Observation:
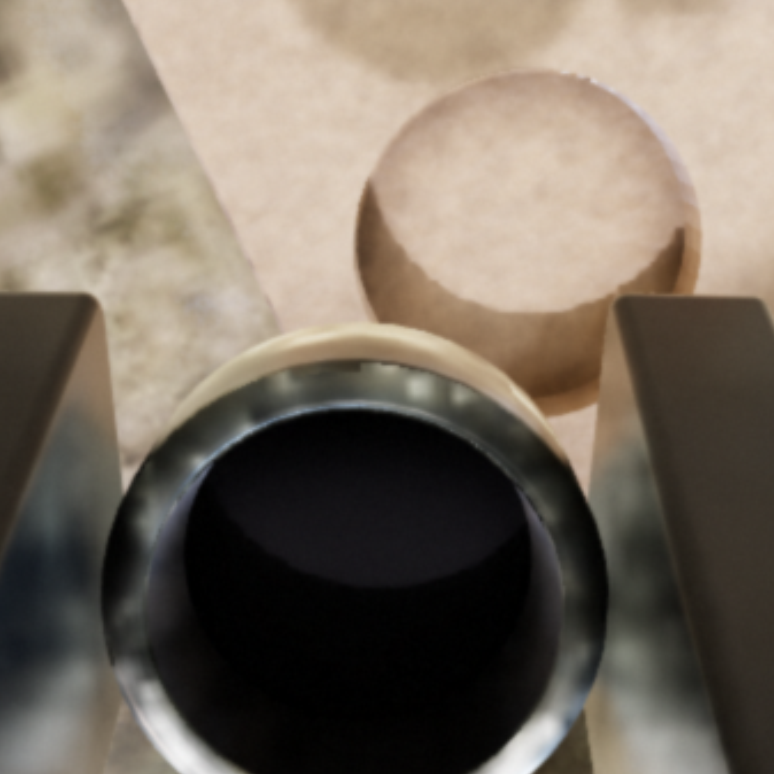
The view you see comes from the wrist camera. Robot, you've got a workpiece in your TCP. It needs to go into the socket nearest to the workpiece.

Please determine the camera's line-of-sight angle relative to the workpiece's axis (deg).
18°
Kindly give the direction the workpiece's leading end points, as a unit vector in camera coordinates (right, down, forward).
[0.01, -0.29, 0.96]
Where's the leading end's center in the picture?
(358, 543)
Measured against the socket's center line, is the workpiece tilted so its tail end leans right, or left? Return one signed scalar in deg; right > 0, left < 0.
0
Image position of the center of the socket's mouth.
(526, 250)
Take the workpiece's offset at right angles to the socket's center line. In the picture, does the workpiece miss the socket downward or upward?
It misses downward in the picture.
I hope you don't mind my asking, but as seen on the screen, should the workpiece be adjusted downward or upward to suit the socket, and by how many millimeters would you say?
Upward, 11.6 mm
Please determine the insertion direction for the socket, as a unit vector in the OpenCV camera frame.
[0.02, -0.29, 0.96]
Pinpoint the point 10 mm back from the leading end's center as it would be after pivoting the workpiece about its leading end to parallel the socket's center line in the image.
(352, 608)
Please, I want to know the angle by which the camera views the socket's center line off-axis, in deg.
8°
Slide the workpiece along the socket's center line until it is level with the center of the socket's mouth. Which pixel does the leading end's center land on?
(370, 409)
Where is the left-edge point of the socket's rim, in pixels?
(352, 249)
